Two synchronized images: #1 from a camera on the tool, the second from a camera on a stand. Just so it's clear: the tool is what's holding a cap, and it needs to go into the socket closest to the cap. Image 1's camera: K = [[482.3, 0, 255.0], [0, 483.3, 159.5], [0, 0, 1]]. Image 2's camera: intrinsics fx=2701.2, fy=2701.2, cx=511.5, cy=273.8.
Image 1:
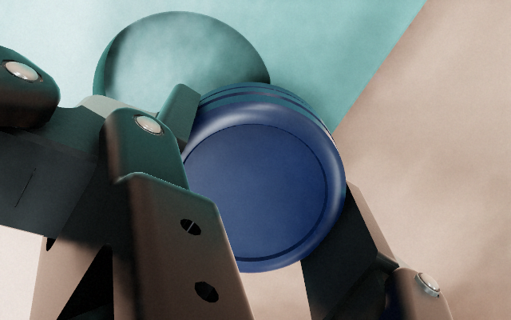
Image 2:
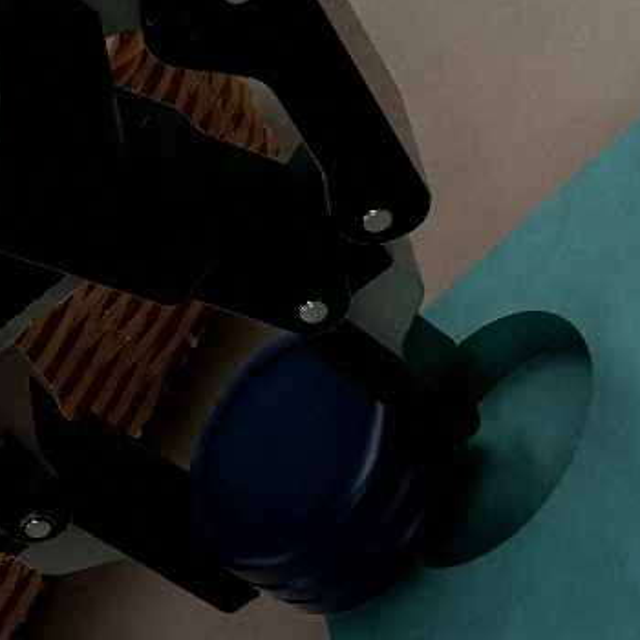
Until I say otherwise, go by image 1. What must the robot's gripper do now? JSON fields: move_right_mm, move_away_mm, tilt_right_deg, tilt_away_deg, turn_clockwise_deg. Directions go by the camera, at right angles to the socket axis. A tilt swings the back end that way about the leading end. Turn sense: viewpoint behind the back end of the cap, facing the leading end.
{"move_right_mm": -18.7, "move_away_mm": -14.3, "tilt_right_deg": 1, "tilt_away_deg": 6, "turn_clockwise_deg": 0}
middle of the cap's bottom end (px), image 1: [249, 163]
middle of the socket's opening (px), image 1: [183, 103]
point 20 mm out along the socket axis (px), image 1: [175, 135]
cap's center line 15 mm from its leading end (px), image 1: [251, 187]
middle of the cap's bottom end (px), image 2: [362, 489]
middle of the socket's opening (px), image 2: [483, 436]
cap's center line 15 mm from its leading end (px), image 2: [302, 451]
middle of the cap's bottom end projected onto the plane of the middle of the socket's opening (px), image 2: [378, 500]
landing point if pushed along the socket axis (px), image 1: [249, 157]
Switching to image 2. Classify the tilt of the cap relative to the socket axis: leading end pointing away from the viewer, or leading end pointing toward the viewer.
away
